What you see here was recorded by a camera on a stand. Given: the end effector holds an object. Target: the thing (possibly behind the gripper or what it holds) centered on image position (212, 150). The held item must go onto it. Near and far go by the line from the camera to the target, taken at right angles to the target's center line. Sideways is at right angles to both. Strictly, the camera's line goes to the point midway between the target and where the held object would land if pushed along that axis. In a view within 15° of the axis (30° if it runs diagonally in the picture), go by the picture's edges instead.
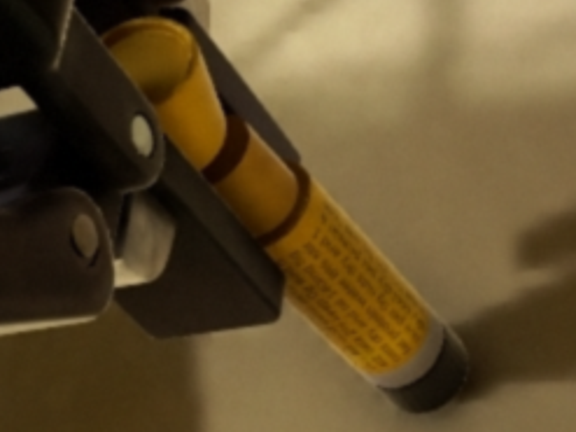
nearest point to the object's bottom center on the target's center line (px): (192, 130)
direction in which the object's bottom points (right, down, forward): [0.26, 0.53, 0.80]
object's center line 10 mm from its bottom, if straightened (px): (126, 93)
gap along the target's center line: 4.9 mm
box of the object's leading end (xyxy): [114, 91, 226, 185]
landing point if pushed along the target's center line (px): (190, 158)
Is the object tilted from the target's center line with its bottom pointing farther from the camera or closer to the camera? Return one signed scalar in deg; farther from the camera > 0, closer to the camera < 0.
12
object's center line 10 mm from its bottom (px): (149, 89)
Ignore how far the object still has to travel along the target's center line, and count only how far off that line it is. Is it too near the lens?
No
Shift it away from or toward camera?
Toward
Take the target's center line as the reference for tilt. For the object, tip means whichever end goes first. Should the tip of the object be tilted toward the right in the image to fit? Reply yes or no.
yes
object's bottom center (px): (169, 137)
